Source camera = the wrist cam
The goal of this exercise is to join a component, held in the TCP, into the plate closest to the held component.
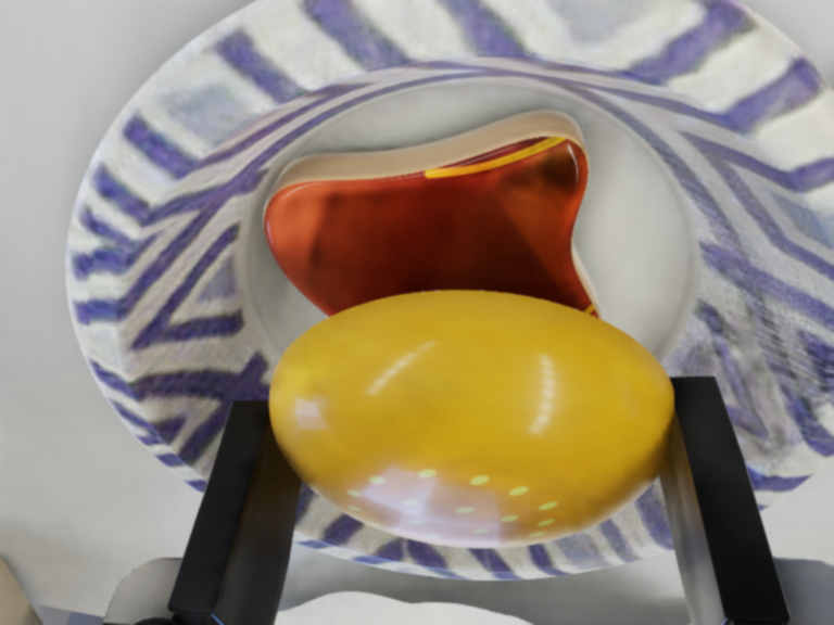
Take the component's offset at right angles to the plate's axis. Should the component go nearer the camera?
No
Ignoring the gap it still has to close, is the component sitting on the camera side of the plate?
Yes
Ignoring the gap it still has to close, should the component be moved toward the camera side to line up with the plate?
No
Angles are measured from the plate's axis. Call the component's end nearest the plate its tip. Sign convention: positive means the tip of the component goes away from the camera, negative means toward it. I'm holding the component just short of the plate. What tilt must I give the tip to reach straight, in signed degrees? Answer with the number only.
7.3
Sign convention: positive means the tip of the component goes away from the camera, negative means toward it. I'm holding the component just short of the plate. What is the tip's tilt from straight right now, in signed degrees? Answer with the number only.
-7.3
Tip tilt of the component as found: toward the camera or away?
As found, the tip is tilted 7.3° toward the camera.
